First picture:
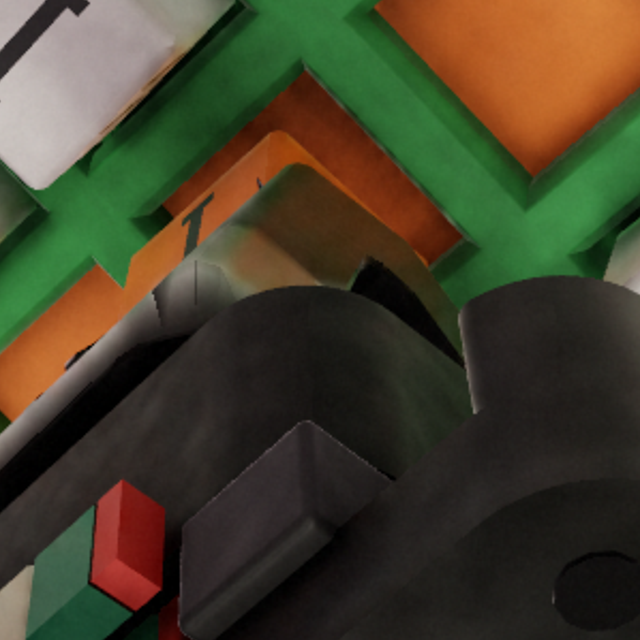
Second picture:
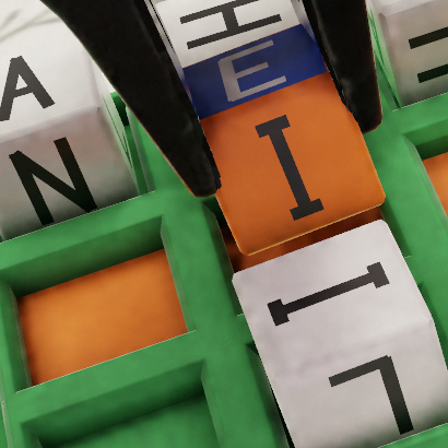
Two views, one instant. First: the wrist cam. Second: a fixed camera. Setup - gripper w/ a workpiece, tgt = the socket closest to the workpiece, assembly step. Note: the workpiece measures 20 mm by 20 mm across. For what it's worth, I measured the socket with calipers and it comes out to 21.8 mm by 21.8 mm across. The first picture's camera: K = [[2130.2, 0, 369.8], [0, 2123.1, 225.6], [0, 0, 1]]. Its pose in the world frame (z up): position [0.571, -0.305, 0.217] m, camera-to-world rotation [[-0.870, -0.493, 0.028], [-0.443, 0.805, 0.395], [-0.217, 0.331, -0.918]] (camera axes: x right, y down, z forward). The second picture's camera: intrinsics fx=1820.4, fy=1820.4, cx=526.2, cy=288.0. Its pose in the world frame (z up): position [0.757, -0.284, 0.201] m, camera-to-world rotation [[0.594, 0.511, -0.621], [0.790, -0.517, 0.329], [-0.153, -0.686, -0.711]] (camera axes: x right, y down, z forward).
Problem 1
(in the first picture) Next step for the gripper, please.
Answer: Tilt the workpiece's tail end 12 degrees to the left and 8 degrees toward the top of the picture, pivoting on its leading end. Shift the workpiece 1 mm to the right and 1 mm toward the top of the picture. Then slide it straight in.

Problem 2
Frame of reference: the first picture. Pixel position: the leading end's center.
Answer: (280, 261)

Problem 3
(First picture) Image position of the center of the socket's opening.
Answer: (301, 233)

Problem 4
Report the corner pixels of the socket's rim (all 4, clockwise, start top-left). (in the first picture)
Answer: (131, 219), (300, 61), (477, 248), (302, 395)

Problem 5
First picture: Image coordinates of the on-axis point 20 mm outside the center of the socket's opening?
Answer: (242, 312)

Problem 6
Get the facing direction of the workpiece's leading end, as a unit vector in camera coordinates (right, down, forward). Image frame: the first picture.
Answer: [0.01, -0.46, 0.89]

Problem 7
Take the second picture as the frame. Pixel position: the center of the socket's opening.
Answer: (303, 227)

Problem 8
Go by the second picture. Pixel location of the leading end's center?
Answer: (305, 199)

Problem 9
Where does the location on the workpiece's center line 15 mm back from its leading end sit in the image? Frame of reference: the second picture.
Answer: (266, 103)

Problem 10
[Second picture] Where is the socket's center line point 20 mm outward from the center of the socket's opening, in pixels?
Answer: (265, 115)

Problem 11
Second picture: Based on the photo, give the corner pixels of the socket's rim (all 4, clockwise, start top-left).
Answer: (203, 202), (363, 147), (408, 254), (237, 313)

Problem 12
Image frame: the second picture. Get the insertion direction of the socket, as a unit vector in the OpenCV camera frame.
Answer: [0.15, 0.69, 0.71]

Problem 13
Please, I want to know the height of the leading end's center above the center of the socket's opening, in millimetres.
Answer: 4

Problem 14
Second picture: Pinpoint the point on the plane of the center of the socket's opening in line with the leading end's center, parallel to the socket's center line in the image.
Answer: (313, 222)

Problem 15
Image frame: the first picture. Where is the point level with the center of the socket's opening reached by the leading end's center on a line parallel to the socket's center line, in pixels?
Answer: (291, 245)

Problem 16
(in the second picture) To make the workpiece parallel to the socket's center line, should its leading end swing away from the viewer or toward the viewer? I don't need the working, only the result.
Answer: away

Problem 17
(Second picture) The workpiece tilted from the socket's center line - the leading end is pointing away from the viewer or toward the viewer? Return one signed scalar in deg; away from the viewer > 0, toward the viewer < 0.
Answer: -14
